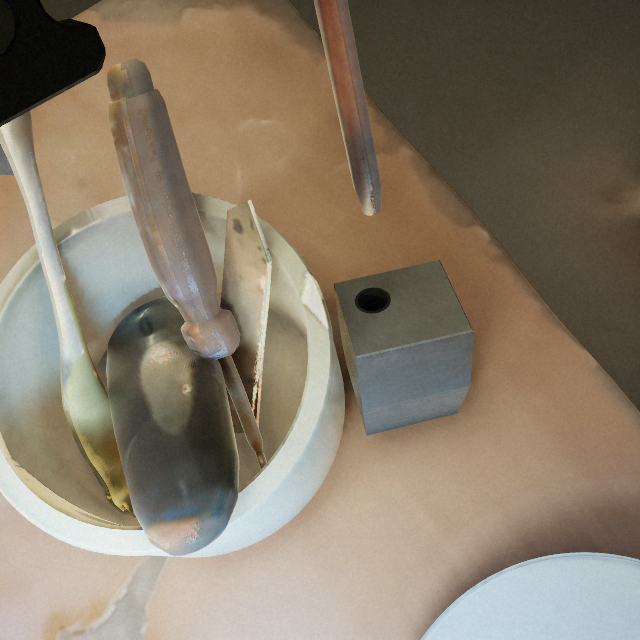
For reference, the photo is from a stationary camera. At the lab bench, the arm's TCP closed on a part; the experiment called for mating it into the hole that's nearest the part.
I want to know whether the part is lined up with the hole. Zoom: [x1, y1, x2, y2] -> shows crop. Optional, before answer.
[250, 60, 560, 370]
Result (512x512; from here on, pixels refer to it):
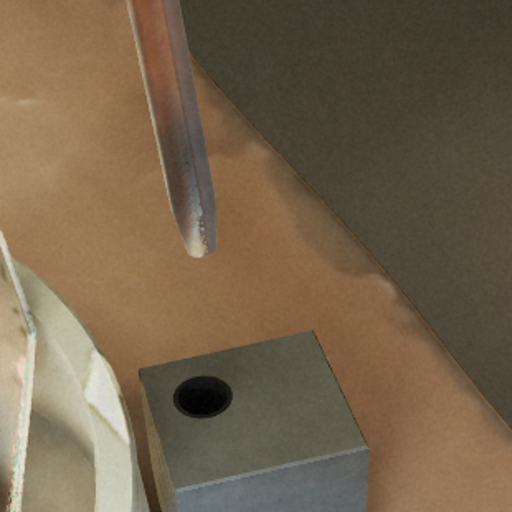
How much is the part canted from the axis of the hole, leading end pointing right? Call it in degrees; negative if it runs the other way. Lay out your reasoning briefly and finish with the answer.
Leading end at (202, 248)
30 mm back along its center line: (165, 65)
If it were straight, that would be at (188, 75)
The difference has a component of 22.1 px left
At about 7.33 px/mm, that's 22.1 / 7.33 = 3.0 mm
Its rear end leans asin(3.0 / 30) = 6° that way, so its leading end points right
Answer: 6
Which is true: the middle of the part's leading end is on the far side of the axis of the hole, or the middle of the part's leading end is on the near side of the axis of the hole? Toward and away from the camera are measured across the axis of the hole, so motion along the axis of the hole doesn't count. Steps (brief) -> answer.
Leading end at (202, 248), hole at (202, 396)
Gap along the axis ≈ 31.8 mm
Pushed straight in, it lands at (213, 392)
Its miss has a component of 3.6 px to the far side
Scale that way ≈ 4.15 px/mm
Offset = 3.6 / 4.15 = 0.9 mm
Answer: far side
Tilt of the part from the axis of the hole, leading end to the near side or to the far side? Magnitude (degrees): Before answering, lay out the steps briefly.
If it were straight, the part would be seen about 51° from end-on
It's seen about 59° from end-on
Its rear end leans 59 - 51 = 8° to the far side, so its leading end points to the near side
Answer: 8° to the near side
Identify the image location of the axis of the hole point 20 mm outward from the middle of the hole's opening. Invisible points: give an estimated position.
(195, 310)
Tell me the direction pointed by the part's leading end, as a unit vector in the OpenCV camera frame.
[0.21, 0.75, 0.63]
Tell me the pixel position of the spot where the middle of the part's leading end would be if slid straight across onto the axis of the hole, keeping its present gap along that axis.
(190, 253)
